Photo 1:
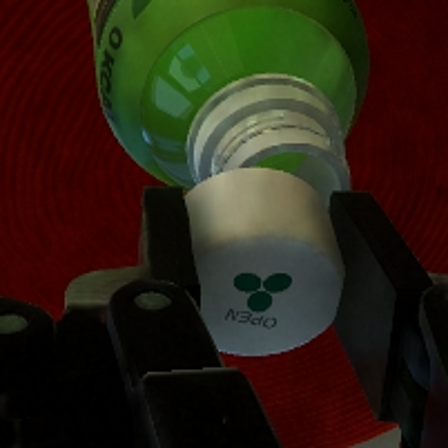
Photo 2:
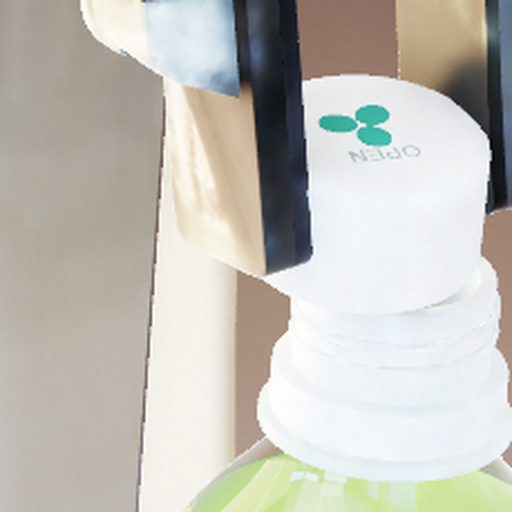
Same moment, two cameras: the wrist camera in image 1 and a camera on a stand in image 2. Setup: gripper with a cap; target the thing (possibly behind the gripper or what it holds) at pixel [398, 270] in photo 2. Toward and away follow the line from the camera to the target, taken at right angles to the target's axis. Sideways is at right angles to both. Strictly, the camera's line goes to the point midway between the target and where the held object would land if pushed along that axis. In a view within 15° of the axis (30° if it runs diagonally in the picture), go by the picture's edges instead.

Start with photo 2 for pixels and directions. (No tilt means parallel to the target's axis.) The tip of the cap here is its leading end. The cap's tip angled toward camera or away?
away

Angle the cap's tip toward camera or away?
toward

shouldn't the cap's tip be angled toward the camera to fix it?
yes

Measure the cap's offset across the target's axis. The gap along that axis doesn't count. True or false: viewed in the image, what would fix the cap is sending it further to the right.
True

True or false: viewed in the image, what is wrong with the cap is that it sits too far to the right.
False

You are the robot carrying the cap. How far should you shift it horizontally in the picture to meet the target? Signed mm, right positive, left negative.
+5.3 mm

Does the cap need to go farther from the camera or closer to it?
Farther from the camera, by 7.0 mm.

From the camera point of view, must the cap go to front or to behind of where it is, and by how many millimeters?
To behind, 7.0 mm
